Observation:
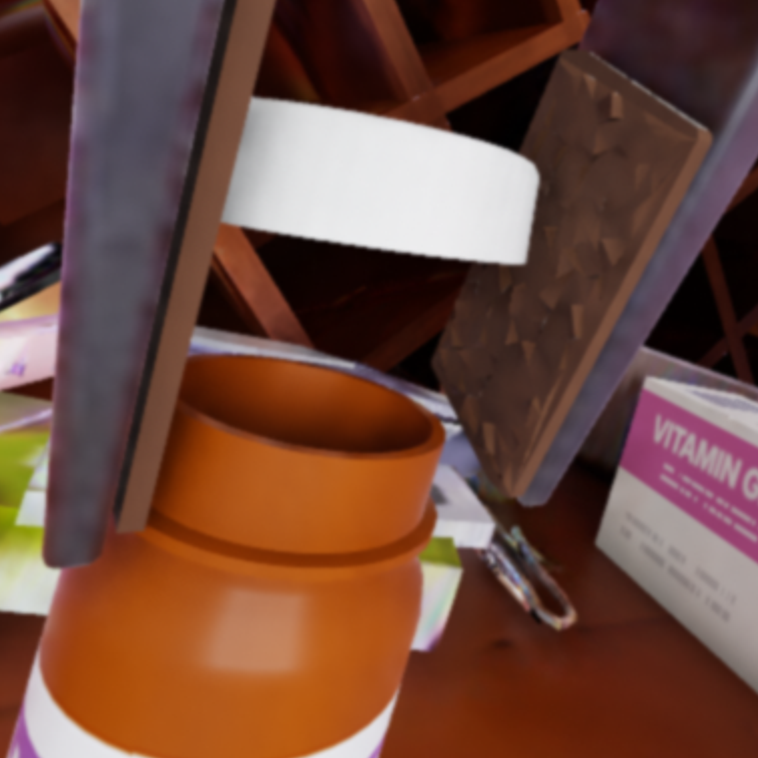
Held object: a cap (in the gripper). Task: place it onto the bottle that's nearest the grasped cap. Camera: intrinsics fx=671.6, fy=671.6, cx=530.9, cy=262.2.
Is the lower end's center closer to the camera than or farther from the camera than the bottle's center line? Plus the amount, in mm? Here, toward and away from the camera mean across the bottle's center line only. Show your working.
Lower end at (359, 236), bottle at (309, 399)
Gap along the axis ≈ 18.7 mm
Pushed straight on, it lands at (311, 399)
Its miss has a component of 0.9 px farther from the camera
Scale that way ≈ 2.75 px/mm
Offset = 0.9 / 2.75 = 0.3 mm
=> farther, 0.3 mm

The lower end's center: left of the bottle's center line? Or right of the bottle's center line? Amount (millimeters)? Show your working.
Lower end at (359, 236), bottle at (309, 399)
Gap along the axis ≈ 18.7 mm
Pushed straight on, it lands at (311, 399)
Its miss has a component of 1.6 px right
Scale that way ≈ 9.43 px/mm
Offset = 1.6 / 9.43 = 0.2 mm
=> right, 0.2 mm

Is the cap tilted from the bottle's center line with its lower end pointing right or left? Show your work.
Lower end at (359, 236)
10 mm back along its center line: (373, 145)
If it were straight, that would be at (385, 148)
The difference has a component of 12.4 px left
At about 9.5 px/mm, that's 12.4 / 9.5 = 1.3 mm
Its back end leans asin(1.3 / 10) = 7° that way, so its lower end points right
=> right
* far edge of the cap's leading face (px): (361, 230)
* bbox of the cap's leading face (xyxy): [169, 208, 525, 264]
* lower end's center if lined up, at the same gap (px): (357, 235)
